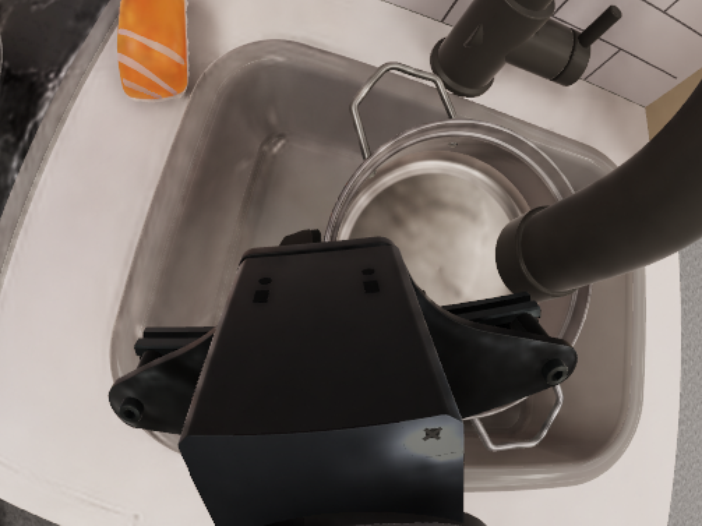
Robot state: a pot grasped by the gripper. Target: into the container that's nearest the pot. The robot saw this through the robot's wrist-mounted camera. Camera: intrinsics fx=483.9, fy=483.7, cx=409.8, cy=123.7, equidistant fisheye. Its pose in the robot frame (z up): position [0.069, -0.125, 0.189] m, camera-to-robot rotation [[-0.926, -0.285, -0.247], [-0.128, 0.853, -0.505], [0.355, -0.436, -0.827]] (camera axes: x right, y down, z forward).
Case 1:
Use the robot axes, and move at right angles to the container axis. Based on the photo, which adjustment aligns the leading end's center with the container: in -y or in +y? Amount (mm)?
2 mm -y
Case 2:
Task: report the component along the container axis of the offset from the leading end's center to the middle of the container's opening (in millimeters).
19
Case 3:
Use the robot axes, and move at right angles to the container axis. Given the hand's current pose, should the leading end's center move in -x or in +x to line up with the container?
-x
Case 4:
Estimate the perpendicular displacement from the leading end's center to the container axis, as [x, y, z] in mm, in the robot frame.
[-11.0, -2.5, 0.0]
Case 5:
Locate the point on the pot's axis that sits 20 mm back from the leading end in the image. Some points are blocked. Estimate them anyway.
(462, 269)
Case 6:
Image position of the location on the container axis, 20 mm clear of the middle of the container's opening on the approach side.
(466, 266)
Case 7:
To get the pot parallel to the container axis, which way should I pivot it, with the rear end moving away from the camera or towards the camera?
away
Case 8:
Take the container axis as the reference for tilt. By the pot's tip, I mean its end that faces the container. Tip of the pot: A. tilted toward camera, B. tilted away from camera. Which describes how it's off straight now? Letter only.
B
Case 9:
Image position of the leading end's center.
(438, 268)
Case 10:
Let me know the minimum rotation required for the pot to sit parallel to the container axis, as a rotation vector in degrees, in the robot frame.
[11, 2, 0]
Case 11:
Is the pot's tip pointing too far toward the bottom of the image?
No
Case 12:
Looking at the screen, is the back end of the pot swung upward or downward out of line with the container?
downward
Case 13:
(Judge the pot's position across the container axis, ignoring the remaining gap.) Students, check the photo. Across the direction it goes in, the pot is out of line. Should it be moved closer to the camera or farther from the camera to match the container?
Farther
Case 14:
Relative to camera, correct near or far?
Far
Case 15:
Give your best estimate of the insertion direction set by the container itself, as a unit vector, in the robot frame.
[0.00, 0.00, -1.00]
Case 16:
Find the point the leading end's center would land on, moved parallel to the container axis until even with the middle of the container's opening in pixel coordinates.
(419, 276)
